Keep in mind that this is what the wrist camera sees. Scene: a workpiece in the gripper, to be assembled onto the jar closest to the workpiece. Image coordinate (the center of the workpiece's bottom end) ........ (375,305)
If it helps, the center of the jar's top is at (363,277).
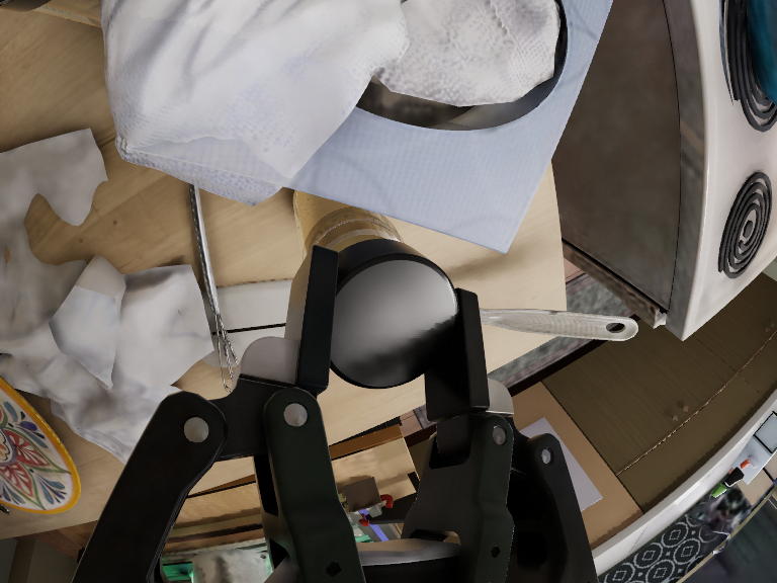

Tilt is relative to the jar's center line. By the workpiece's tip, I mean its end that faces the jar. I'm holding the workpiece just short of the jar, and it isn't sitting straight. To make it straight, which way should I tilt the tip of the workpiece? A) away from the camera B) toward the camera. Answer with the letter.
B

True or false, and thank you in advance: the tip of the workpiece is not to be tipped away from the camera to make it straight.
True

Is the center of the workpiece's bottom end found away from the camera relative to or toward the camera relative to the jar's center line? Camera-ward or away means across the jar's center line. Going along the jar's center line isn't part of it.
Toward

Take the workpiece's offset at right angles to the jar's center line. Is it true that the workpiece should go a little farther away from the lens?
Yes

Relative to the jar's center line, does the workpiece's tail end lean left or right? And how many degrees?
Right, 7°

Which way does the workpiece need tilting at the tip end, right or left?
Right
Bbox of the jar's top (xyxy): [311, 229, 411, 320]
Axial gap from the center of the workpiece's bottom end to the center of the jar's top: 21.4 mm
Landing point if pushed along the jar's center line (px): (360,273)
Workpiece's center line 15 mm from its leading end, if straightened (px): (388,333)
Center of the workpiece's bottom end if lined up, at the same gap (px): (377,308)
